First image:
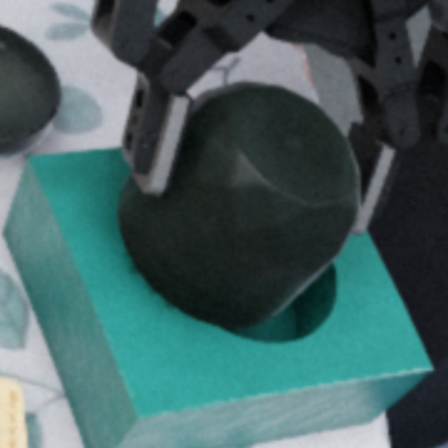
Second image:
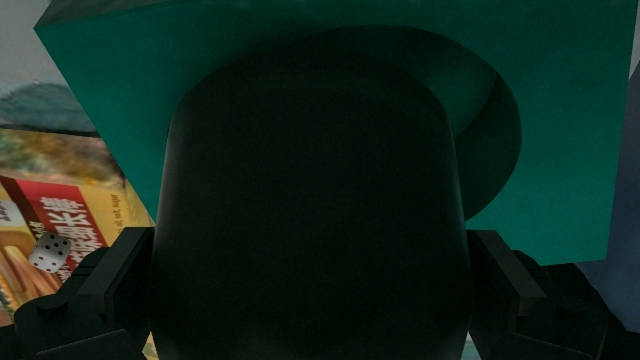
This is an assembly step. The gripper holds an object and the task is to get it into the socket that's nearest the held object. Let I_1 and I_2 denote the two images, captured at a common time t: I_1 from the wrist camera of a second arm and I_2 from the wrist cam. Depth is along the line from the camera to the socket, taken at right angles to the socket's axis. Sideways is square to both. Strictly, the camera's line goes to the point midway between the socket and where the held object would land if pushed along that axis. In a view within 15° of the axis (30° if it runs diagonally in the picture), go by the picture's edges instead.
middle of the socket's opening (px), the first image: (245, 251)
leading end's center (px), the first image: (211, 236)
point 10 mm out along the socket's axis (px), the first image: (255, 237)
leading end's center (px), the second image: (310, 160)
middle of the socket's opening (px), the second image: (370, 154)
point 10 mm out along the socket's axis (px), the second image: (371, 179)
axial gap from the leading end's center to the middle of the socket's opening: 4.9 mm
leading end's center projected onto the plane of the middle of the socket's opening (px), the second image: (311, 148)
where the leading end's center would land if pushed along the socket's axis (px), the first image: (206, 243)

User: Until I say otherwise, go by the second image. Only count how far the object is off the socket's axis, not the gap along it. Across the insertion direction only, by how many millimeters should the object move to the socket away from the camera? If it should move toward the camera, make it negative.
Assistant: +1.6 mm

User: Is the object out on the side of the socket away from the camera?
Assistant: No

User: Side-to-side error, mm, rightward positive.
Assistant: -16.4 mm

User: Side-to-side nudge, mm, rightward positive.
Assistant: 16.4 mm

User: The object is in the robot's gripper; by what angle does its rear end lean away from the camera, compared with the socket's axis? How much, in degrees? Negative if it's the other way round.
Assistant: 6

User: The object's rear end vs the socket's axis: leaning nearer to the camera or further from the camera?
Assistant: further
